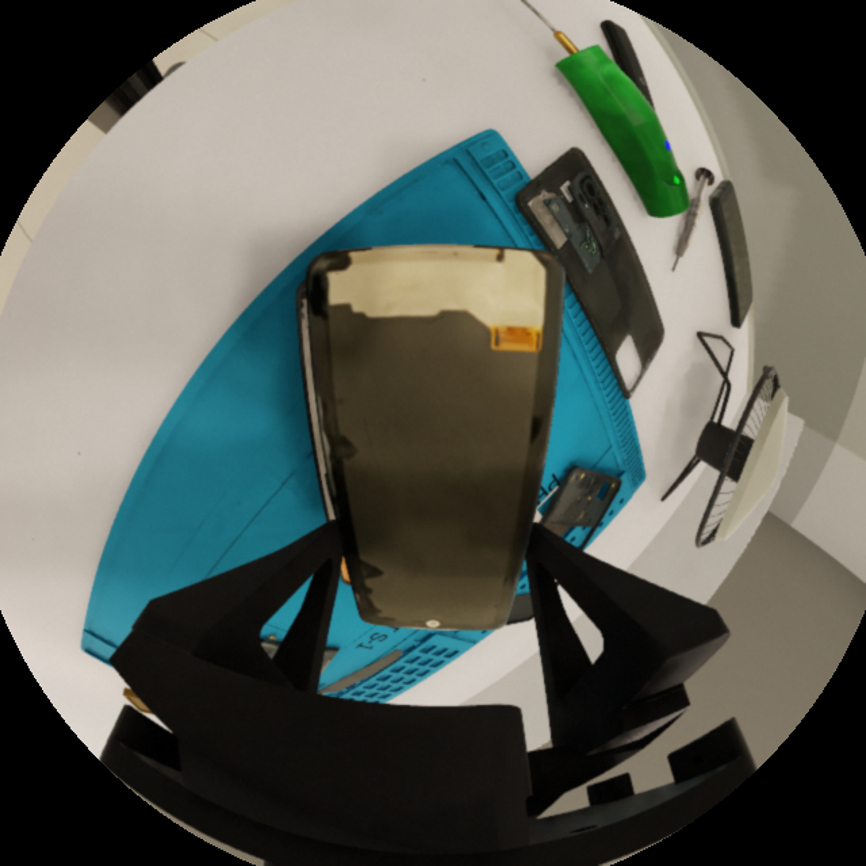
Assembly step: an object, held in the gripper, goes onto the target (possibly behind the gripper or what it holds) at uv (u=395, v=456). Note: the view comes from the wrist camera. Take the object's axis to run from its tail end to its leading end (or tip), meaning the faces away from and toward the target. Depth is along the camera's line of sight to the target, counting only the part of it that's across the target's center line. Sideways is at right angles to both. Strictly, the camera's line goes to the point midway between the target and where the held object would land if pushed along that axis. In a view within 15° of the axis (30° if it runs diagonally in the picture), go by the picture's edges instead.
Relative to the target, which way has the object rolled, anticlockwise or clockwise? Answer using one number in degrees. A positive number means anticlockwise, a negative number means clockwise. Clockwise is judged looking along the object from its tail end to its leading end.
1
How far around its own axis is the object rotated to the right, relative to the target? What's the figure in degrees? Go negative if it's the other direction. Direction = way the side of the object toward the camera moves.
-1
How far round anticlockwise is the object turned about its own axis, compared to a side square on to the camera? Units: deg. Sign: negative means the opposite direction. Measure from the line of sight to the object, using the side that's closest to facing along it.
4
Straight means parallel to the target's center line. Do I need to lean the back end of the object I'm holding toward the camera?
No.
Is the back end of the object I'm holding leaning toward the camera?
Yes.
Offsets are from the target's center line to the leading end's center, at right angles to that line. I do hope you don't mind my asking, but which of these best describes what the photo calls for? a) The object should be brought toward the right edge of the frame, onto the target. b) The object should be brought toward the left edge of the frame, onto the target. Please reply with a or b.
b
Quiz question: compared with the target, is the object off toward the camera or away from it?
Toward it
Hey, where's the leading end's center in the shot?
[433, 504]
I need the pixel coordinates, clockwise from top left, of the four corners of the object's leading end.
[304, 256], [567, 254], [505, 627], [363, 621]
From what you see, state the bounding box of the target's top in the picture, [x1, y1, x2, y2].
[294, 275, 476, 587]
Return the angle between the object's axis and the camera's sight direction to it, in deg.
37°
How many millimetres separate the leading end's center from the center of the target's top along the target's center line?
44.0 mm
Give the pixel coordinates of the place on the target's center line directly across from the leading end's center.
[432, 515]
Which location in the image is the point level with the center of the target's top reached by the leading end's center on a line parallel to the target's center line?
[396, 447]
